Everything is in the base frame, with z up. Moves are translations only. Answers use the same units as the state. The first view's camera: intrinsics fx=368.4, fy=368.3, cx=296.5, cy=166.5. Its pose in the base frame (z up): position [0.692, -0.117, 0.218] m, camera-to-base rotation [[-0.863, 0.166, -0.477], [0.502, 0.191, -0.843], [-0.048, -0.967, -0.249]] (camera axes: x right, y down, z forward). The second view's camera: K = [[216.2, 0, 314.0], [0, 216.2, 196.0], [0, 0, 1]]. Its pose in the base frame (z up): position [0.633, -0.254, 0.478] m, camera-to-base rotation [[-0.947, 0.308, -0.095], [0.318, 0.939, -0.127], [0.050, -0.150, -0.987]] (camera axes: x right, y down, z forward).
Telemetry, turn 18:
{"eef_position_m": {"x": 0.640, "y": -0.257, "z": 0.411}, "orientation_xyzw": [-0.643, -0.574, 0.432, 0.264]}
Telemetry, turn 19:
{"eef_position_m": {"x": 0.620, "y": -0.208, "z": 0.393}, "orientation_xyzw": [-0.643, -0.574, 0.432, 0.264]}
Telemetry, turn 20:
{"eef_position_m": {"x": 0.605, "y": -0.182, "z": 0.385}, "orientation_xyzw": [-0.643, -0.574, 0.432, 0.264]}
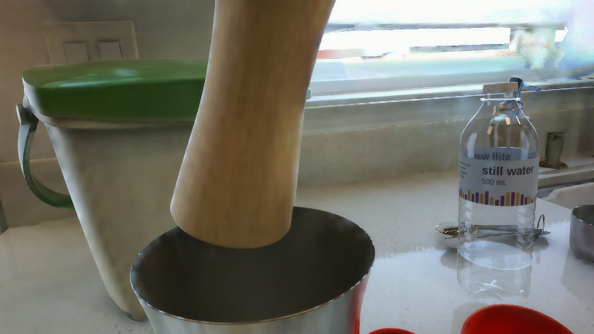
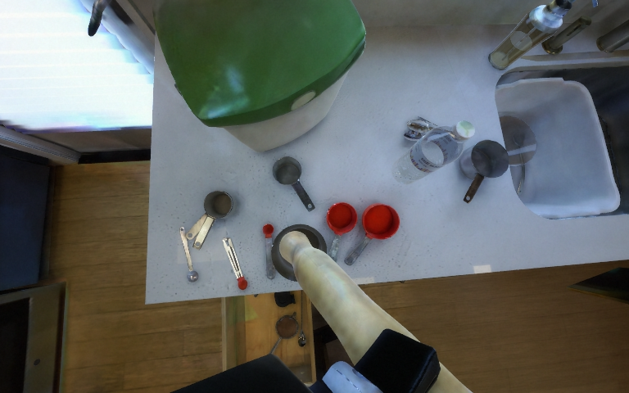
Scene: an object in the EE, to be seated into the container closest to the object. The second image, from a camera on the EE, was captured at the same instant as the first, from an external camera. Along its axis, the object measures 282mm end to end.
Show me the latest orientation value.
[-0.643, -0.574, 0.432, 0.264]
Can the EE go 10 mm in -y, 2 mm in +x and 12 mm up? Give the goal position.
{"x": 0.607, "y": -0.192, "z": 0.397}
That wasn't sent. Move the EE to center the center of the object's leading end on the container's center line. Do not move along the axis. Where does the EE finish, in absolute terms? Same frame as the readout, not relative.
{"x": 0.601, "y": -0.171, "z": 0.385}
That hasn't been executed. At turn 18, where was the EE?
{"x": 0.640, "y": -0.257, "z": 0.411}
